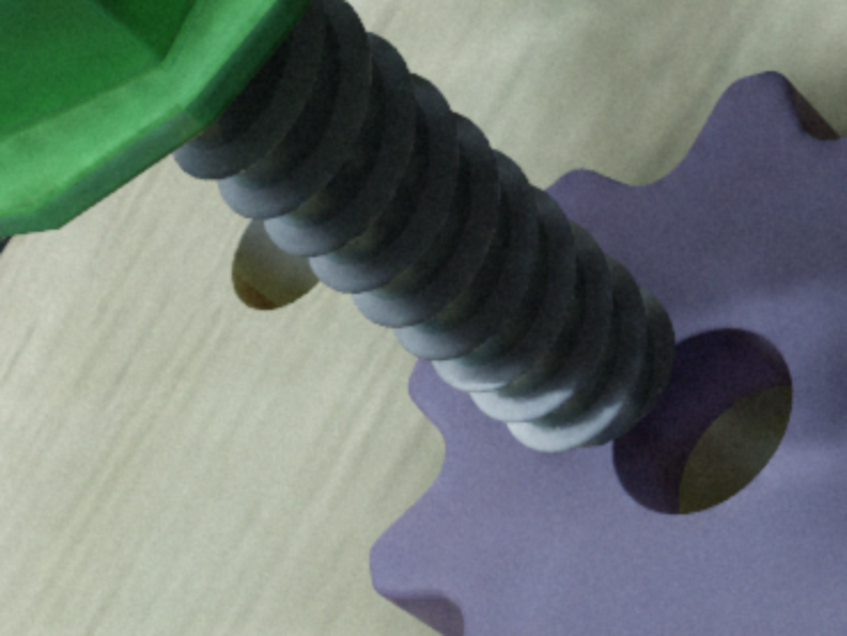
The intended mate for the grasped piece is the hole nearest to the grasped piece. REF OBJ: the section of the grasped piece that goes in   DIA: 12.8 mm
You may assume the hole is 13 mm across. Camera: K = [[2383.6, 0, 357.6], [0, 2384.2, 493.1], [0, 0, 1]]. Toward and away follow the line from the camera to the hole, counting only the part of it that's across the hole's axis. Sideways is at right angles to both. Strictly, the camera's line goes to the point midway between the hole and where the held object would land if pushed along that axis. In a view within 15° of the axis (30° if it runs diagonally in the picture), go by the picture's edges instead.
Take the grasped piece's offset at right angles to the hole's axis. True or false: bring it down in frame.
False
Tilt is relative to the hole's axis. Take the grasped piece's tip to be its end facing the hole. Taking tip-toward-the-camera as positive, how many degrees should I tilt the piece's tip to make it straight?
2.2 degrees
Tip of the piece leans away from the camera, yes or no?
Yes
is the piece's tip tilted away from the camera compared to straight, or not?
yes
